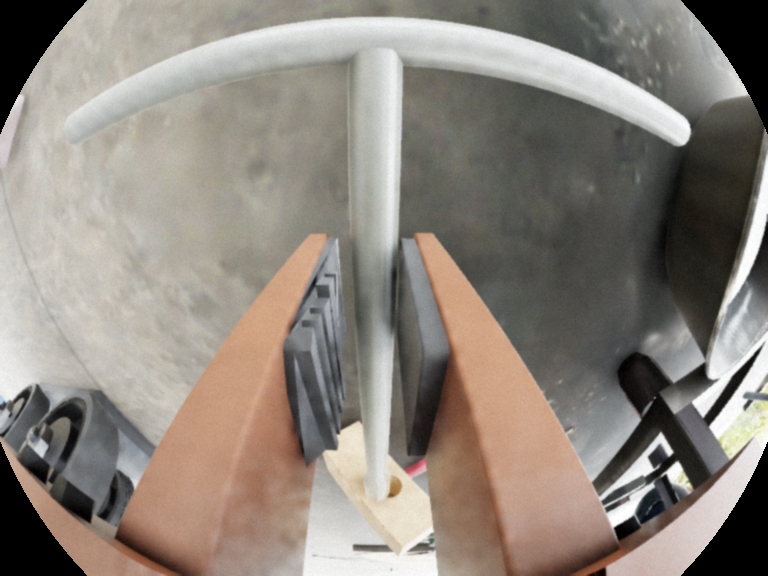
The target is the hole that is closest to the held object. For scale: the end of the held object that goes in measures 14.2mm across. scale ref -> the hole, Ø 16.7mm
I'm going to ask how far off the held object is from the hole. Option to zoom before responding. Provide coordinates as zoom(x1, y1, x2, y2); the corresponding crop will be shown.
zoom(330, 440, 430, 540)
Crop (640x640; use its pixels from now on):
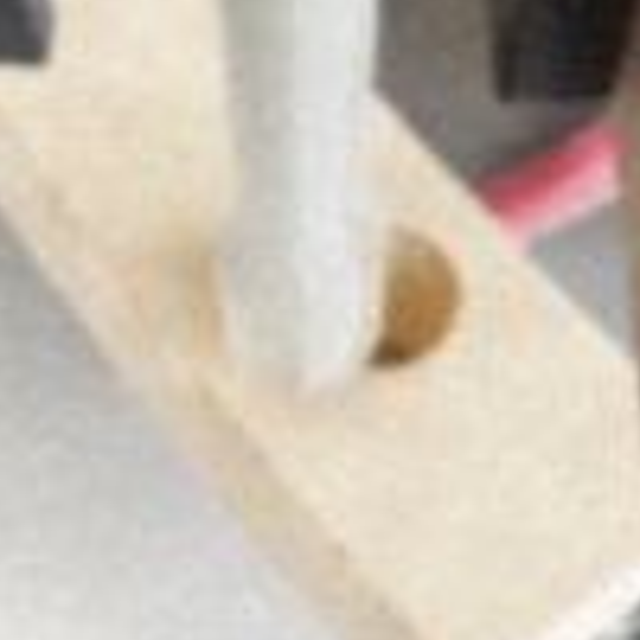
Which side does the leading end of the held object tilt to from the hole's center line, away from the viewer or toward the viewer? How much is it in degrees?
2° away
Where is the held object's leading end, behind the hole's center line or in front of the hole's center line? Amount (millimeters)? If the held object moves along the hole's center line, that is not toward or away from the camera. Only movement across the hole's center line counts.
5.0 mm in front
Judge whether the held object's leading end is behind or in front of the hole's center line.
In front
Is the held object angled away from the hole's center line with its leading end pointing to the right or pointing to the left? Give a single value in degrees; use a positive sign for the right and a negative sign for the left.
0
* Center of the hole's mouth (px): [374, 294]
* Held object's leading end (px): [302, 323]
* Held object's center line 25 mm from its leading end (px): [300, 236]
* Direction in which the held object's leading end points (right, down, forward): [-0.01, 0.86, 0.52]
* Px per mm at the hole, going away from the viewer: 8.9
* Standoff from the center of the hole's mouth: 4.7 mm
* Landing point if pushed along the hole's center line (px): [303, 339]
